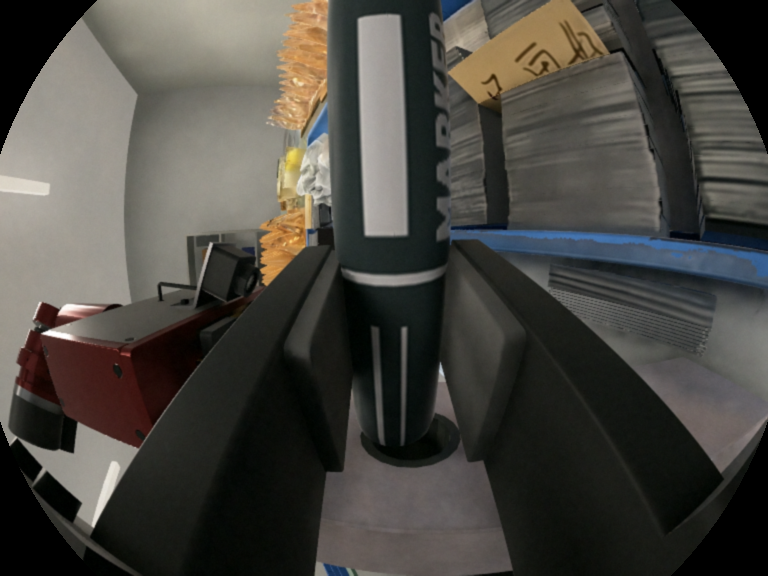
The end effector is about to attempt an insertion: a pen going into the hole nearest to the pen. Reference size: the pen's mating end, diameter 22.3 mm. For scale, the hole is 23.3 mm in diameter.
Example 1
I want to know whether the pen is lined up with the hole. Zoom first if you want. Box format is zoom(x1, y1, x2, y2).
zoom(240, 150, 640, 550)
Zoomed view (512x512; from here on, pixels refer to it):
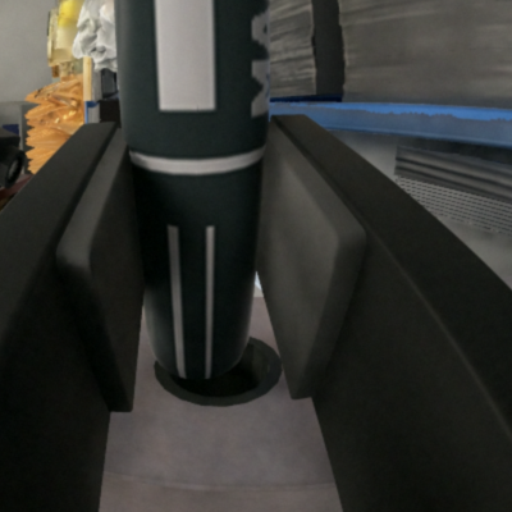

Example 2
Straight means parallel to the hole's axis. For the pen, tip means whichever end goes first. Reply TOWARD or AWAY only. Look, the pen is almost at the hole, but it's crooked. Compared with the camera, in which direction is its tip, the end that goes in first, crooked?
AWAY

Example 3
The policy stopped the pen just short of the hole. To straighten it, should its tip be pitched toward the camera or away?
Its tip should be pitched toward the camera.

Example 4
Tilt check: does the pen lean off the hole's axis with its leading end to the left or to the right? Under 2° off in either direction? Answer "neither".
neither

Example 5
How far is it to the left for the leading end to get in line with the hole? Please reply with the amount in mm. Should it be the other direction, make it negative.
-5

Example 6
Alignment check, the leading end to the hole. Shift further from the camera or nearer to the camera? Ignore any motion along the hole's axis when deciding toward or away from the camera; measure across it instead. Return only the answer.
Nearer
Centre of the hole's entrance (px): (218, 364)
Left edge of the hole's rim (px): (166, 363)
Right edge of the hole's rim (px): (269, 362)
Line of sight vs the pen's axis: 42°
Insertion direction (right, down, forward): [0.02, 0.99, 0.12]
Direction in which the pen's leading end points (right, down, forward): [0.03, 0.93, 0.37]
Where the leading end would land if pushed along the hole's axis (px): (198, 359)
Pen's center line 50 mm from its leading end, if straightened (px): (195, 117)
